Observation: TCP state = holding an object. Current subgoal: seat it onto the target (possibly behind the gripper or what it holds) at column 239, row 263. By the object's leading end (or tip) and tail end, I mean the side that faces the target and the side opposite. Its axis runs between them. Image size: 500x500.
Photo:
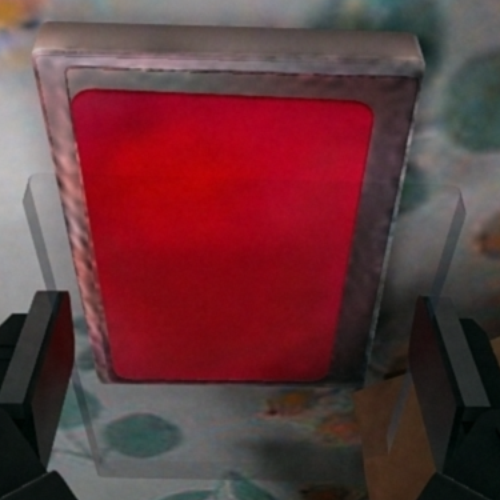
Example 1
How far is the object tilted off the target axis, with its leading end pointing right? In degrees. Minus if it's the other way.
+0.7

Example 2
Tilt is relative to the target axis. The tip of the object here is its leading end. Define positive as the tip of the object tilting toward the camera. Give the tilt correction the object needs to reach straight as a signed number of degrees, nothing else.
-2.9

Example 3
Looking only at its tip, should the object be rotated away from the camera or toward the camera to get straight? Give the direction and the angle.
Away from the camera, 2.9°

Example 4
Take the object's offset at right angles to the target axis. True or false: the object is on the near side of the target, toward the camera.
False

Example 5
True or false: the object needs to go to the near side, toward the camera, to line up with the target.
True

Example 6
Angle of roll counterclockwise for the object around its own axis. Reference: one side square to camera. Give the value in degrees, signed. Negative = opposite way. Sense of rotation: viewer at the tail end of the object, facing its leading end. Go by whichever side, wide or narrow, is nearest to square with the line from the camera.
-1.7

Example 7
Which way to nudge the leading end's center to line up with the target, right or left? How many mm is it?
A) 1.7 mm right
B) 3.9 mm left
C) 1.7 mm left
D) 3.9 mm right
C

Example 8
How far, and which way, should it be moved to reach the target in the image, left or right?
1.7 mm left
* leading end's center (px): [246, 356]
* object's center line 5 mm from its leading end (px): [246, 374]
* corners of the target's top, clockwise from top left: [54, 68], [436, 78], [357, 388], [108, 386]
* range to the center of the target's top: 20.0 cm
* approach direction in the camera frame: [-0.02, -0.70, 0.72]

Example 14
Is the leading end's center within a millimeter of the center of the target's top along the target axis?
no
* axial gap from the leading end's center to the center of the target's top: 22.4 mm
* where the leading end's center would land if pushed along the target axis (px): [246, 284]
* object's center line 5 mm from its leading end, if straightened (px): [247, 373]
